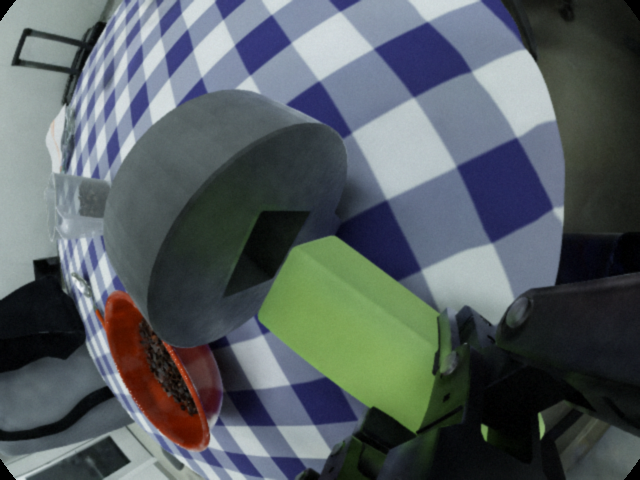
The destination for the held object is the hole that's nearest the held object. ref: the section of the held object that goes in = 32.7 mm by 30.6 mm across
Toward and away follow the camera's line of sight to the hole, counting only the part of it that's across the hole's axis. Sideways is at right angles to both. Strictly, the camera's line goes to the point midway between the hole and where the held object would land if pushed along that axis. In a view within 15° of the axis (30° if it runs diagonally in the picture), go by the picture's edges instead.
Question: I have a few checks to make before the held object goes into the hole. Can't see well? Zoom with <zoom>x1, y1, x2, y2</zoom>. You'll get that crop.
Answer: <zoom>140, 60, 500, 420</zoom>
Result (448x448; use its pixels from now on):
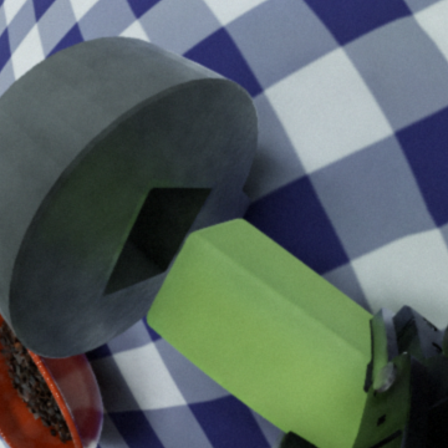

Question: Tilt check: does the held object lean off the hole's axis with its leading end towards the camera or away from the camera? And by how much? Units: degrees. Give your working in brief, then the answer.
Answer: Leading end at (191, 263)
50 mm back along its center line: (330, 369)
If it were straight, that would be at (330, 370)
The difference has a component of 0.5 px away from the camera
At about 0.84 px/mm, that's 0.5 / 0.84 = 0.6 mm
Its back end leans asin(0.6 / 50) = 1° that way, so its leading end points towards the camera
Final answer: 1° towards

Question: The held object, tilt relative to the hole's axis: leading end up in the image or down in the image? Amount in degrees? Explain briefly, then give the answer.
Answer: Leading end at (191, 263)
50 mm back along its center line: (330, 369)
If it were straight, that would be at (330, 370)
The difference has a component of 1.3 px up in the image
At about 3.62 px/mm, that's 1.3 / 3.62 = 0.4 mm
Its back end leans asin(0.4 / 50) = 0° that way
Final answer: 0°

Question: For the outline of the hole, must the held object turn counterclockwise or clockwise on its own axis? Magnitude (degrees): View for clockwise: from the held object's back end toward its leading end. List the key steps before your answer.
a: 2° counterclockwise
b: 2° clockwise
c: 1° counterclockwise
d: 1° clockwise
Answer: Across its leading end, its midline runs from (170, 300) to (216, 220)
Matched to the hole, that would run from (169, 300) to (217, 220)
So it's rolled about 2° counterclockwise
Final answer: b

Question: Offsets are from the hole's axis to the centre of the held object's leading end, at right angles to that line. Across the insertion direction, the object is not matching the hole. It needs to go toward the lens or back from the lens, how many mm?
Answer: Toward the lens, 5.4 mm.

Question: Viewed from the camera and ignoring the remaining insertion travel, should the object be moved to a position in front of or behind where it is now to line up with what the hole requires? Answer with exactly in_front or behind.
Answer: in_front
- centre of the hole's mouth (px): (159, 238)
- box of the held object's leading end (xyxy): [141, 214, 236, 318]
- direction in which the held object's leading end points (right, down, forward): [-0.78, -0.57, 0.26]
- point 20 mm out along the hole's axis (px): (213, 283)
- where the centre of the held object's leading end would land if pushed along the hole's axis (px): (165, 242)
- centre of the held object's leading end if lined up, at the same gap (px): (186, 261)
